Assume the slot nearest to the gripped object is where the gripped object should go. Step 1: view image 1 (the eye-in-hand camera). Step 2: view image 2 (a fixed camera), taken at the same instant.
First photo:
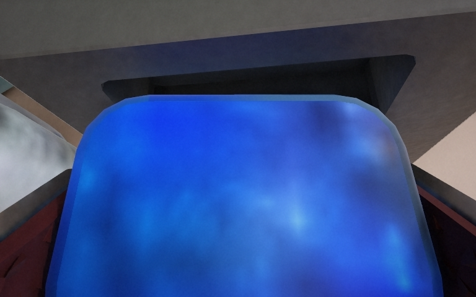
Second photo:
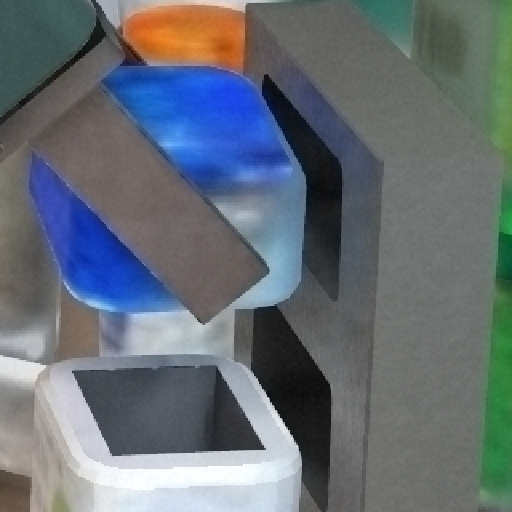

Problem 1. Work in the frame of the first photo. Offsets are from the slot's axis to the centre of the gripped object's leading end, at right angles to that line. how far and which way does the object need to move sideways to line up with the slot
3.5 mm right
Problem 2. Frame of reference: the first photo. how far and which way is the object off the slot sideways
3.5 mm left
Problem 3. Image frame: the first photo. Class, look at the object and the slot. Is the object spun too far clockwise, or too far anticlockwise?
clockwise
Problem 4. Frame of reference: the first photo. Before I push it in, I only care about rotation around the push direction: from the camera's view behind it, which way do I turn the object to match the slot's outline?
Counterclockwise
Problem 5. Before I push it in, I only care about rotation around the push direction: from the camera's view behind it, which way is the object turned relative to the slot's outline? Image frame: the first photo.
Clockwise
